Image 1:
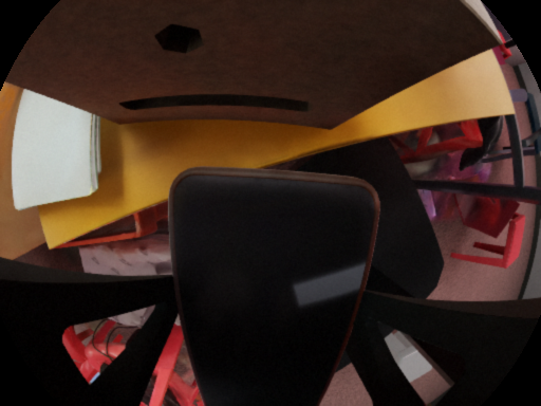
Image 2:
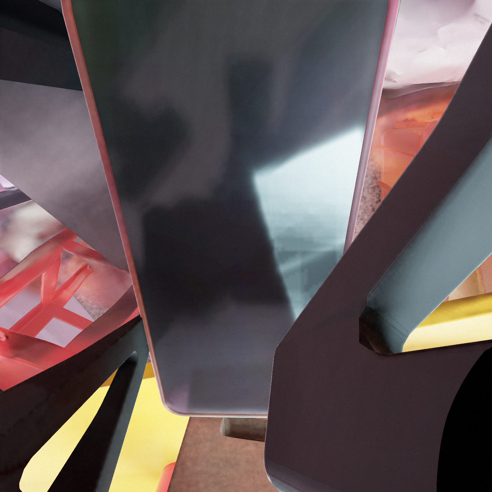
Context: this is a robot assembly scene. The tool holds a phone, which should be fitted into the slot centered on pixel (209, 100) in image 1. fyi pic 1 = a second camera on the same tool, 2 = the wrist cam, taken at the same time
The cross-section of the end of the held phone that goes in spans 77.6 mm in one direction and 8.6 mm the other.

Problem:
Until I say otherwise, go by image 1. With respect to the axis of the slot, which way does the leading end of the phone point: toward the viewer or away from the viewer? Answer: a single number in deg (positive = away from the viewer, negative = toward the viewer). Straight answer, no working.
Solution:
-0.8
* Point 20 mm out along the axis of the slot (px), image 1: [204, 150]
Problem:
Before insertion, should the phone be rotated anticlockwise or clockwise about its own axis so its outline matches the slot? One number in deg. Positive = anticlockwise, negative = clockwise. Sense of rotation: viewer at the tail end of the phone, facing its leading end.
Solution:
-5.9
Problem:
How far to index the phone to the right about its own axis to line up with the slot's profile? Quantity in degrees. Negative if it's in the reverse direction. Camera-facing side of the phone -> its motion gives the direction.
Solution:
5.9
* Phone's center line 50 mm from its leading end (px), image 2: [239, 337]
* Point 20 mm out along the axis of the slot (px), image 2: [293, 412]
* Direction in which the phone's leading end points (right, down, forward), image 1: [0.07, -0.99, -0.12]
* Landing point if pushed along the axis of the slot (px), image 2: [241, 439]
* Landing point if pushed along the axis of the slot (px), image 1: [282, 97]
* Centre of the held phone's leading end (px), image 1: [278, 169]
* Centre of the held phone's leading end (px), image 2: [240, 411]
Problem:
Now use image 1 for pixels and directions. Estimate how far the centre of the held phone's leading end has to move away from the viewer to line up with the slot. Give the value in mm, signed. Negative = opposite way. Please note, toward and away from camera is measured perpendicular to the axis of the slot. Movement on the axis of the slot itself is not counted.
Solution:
7.8
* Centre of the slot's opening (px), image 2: [290, 433]
